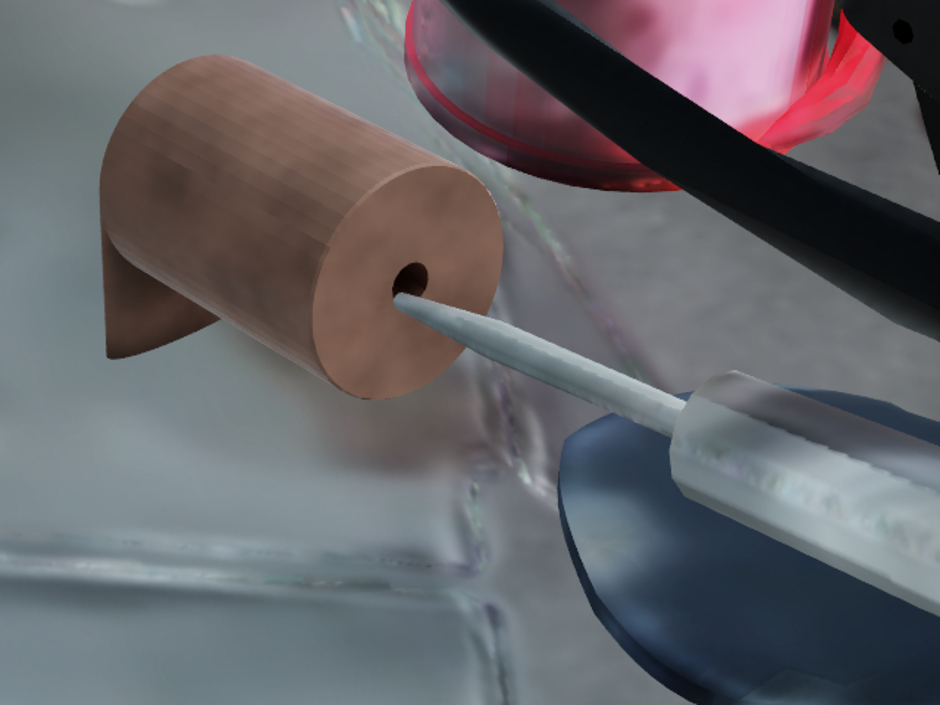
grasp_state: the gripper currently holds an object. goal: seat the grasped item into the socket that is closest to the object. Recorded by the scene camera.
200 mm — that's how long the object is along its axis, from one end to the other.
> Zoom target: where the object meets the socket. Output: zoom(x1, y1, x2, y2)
zoom(320, 190, 570, 440)
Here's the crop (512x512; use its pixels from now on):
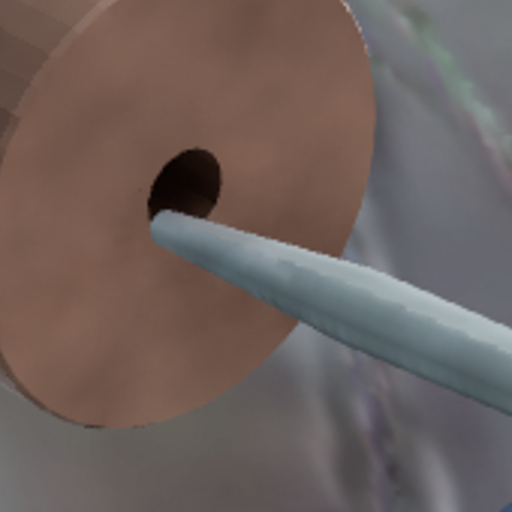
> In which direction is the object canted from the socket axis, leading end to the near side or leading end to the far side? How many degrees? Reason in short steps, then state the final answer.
If it were straight, the object would be seen about 47° from end-on
It's seen about 42° from end-on
Its back end leans 47 - 42 = 5° to the near side, so its leading end points to the far side
Final answer: 5° to the far side
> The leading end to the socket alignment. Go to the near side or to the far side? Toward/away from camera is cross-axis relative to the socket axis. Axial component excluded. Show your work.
Leading end at [164, 227], socket at [184, 192]
Gap along the axis ≈ 1.9 mm
Pushed straight in, it lands at [149, 218]
Its miss has a component of 18.8 px to the near side
Scale that way ≈ 8.69 px/mm
Offset = 18.8 / 8.69 = 2.2 mm
Final answer: far side
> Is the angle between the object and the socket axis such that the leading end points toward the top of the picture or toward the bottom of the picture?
down
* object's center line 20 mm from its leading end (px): [328, 296]
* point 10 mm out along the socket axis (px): [268, 238]
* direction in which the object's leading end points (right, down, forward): [-0.64, -0.28, 0.72]
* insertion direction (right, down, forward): [-0.66, -0.37, 0.66]
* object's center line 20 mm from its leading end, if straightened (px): [334, 321]
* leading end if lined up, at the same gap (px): [200, 201]
